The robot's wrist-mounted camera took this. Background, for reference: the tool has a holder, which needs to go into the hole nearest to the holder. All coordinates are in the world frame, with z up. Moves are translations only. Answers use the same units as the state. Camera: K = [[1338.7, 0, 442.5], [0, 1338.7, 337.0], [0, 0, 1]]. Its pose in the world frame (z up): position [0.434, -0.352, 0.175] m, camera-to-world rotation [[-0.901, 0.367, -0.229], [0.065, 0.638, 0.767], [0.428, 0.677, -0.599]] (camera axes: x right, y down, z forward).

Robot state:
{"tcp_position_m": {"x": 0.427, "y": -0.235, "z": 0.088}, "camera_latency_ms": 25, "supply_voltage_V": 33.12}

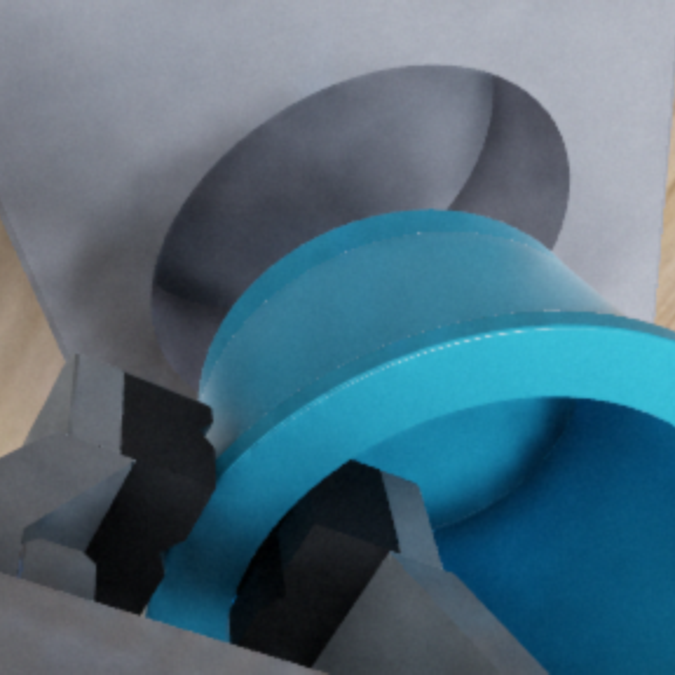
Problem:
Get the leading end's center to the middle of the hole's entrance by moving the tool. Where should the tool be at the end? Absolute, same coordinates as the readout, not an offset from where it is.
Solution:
{"x": 0.422, "y": -0.237, "z": 0.066}
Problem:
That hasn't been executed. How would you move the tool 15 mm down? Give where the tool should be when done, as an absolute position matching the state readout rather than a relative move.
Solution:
{"x": 0.427, "y": -0.235, "z": 0.073}
